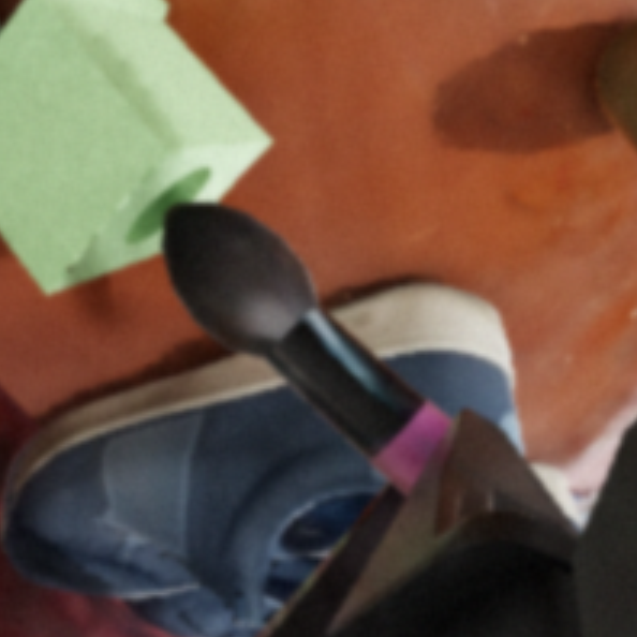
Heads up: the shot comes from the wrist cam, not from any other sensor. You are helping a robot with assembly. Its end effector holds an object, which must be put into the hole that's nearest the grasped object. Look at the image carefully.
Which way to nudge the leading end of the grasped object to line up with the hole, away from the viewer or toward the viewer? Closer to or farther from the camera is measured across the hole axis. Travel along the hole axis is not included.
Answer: Away
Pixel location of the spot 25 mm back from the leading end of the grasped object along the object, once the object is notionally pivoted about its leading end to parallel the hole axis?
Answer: (245, 292)
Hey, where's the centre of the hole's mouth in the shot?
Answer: (168, 206)
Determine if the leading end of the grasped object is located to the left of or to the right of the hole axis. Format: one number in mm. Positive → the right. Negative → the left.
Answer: 0.0
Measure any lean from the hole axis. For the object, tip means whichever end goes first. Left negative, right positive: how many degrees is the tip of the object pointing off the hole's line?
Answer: -2°
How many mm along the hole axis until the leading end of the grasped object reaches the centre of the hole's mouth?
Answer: 3.9 mm
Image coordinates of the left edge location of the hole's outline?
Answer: (126, 244)
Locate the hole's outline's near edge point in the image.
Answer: (159, 195)
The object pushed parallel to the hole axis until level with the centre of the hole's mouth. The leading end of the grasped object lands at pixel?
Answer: (161, 198)
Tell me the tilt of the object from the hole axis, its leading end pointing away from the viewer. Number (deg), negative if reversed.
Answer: 8
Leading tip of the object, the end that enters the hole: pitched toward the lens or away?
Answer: Away
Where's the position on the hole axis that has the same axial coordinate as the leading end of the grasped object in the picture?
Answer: (179, 218)
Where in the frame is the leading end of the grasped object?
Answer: (172, 211)
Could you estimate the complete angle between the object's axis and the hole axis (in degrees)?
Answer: 9
